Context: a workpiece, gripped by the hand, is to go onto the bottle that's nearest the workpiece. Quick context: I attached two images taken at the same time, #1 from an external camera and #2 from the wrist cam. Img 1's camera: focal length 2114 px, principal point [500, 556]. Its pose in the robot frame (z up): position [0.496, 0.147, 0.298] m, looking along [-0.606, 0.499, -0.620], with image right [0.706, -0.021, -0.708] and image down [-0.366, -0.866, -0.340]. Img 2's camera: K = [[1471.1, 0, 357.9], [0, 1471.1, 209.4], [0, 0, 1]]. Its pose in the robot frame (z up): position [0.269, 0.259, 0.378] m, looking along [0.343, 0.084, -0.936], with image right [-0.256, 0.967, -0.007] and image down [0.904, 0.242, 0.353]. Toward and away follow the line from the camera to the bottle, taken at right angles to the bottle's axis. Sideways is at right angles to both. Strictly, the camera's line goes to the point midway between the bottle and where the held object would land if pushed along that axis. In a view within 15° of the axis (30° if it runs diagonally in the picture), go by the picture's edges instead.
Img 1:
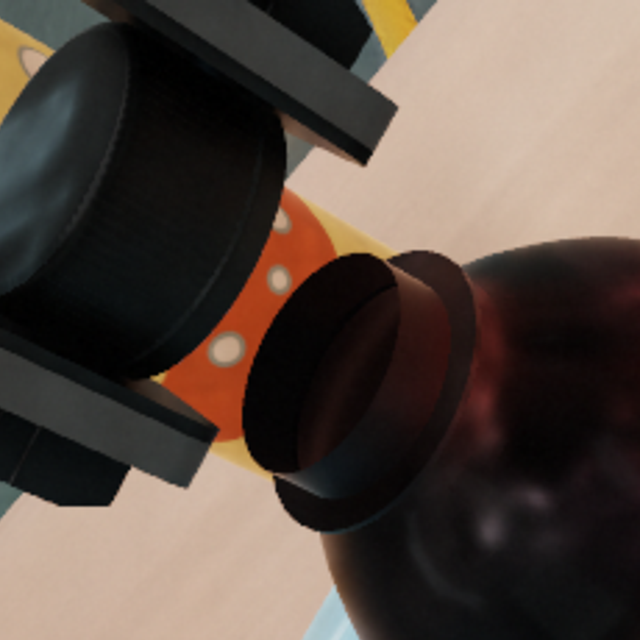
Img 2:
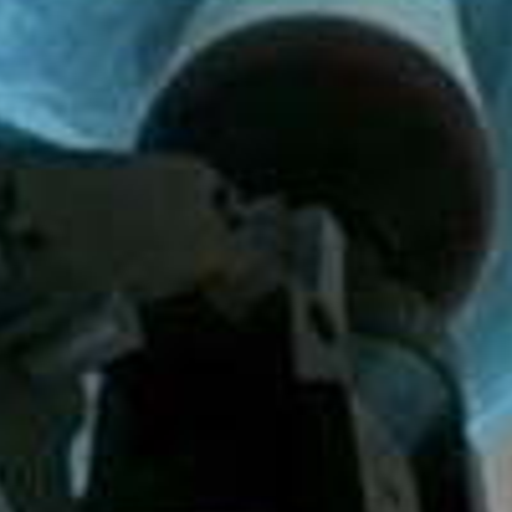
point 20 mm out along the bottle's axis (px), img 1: [217, 309]
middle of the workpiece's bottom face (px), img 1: [189, 239]
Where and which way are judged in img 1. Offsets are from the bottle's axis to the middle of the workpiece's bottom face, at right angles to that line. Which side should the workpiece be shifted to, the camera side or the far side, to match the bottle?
The camera side, 5 mm.
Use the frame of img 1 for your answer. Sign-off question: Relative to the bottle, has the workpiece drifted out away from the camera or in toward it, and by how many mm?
Out away from the camera, 5 mm
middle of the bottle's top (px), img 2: [305, 294]
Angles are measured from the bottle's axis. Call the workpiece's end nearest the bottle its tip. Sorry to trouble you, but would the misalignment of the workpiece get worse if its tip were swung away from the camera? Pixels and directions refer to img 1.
No
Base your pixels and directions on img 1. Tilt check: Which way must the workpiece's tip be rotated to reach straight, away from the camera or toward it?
The tip must be rotated 1.6° away from the camera.
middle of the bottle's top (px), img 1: [367, 388]
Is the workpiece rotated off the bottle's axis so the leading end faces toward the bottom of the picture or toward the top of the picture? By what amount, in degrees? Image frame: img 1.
0.5 degrees down
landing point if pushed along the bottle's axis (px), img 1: [368, 336]
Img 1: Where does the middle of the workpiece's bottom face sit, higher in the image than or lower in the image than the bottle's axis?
higher
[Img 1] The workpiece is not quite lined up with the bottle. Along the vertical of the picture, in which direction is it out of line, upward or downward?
Upward
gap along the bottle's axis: 24 mm
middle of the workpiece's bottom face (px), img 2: [346, 377]
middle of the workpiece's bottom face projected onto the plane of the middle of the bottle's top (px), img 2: [348, 304]
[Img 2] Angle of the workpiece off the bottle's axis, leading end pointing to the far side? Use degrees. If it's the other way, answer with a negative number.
0.5
